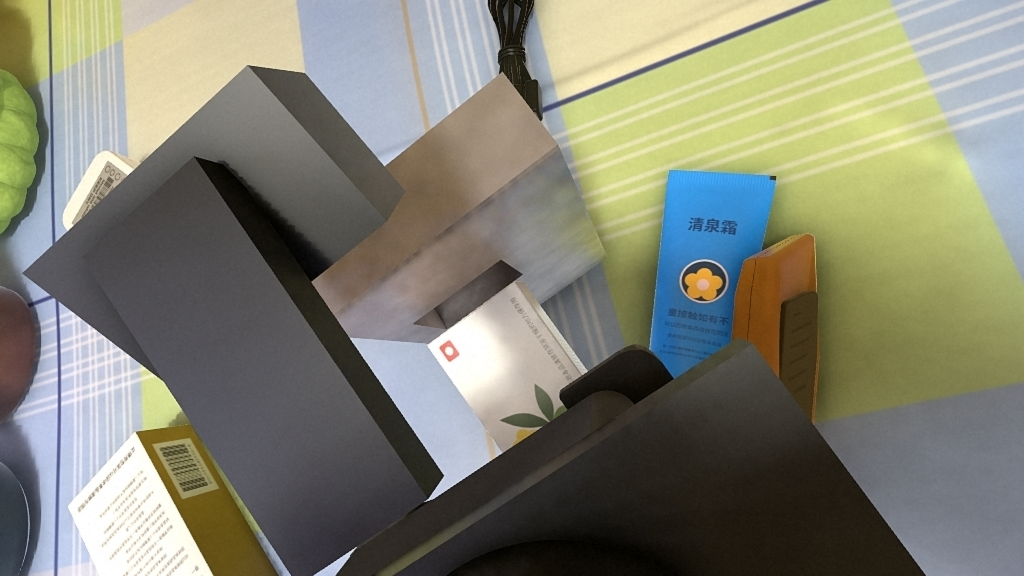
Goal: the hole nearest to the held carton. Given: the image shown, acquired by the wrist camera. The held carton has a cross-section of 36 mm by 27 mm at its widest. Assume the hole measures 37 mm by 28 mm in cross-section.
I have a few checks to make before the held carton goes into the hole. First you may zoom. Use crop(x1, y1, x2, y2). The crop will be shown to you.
crop(370, 200, 600, 430)
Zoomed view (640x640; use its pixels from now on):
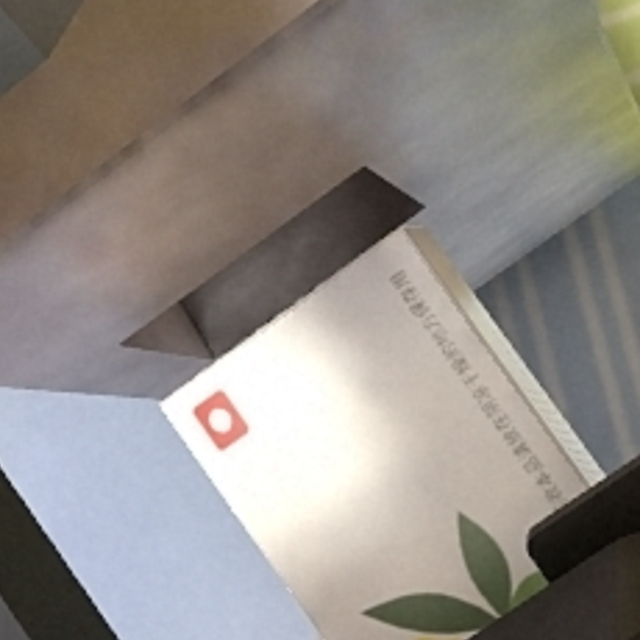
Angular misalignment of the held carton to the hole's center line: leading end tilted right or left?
Left
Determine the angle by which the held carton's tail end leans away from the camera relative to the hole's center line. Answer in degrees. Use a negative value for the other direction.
13
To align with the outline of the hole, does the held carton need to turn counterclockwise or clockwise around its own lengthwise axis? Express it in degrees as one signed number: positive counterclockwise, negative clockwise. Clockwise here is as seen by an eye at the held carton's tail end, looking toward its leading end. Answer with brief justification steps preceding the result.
Across its leading end, its midline runs from [187, 390] to [414, 224]
Matched to the hole, that would run from [189, 389] to [413, 224]
So it's rolled about 3° clockwise
Final answer: 3
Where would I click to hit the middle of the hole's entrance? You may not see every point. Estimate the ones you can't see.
[281, 272]
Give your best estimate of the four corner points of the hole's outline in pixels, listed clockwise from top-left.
[117, 345], [363, 165], [426, 207], [213, 360]
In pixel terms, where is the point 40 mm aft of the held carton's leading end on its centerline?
[485, 568]
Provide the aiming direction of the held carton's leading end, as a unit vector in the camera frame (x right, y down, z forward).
[-0.58, -0.81, 0.06]
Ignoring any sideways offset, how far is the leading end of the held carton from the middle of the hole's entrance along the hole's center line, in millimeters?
5.4 mm
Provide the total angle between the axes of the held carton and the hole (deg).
13 degrees
